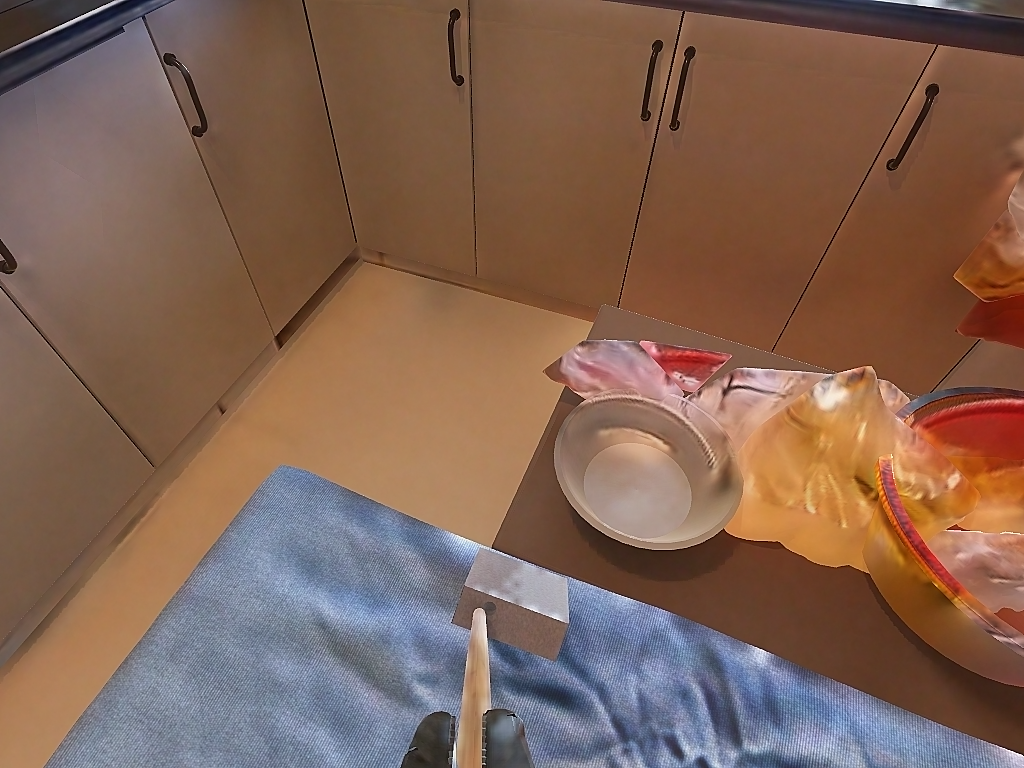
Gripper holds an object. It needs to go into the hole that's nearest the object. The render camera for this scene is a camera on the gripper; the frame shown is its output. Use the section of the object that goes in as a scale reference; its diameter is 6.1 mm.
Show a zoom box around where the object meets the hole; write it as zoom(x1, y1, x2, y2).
zoom(430, 580, 530, 680)
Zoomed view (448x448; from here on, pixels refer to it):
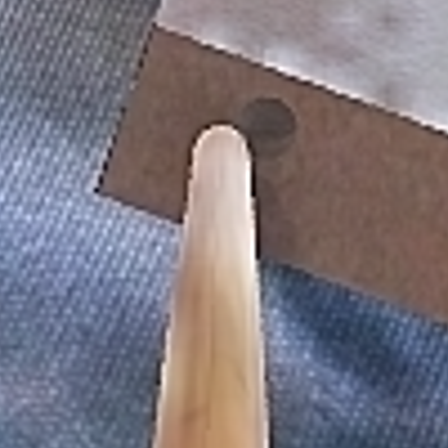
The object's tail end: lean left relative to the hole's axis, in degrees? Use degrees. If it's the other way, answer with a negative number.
-3
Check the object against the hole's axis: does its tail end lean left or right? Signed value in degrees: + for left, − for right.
-3
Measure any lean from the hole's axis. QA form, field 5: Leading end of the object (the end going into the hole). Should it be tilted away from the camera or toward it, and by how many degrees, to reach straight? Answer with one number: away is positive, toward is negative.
-16°
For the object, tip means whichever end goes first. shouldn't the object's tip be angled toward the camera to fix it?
yes
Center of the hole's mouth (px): (266, 128)
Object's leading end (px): (221, 152)
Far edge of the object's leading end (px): (213, 179)
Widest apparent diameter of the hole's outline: 64 px
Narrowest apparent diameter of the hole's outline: 62 px
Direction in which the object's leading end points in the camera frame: [-0.05, 0.22, 0.98]
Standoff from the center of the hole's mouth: 7 mm
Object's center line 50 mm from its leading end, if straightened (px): (148, 388)
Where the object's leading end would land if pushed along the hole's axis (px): (229, 125)
